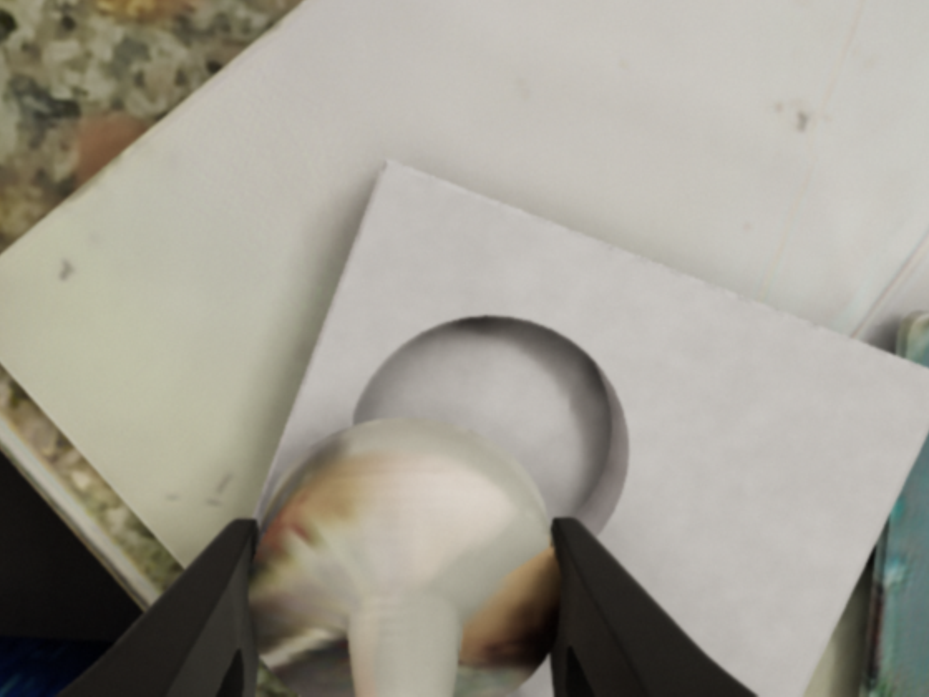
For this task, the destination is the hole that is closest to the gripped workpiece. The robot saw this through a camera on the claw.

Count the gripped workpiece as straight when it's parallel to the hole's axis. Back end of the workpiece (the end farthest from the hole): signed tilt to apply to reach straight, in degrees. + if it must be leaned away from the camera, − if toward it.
-15°

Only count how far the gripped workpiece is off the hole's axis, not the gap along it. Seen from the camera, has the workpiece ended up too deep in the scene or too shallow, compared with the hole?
Too deep

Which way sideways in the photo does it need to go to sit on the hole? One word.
right
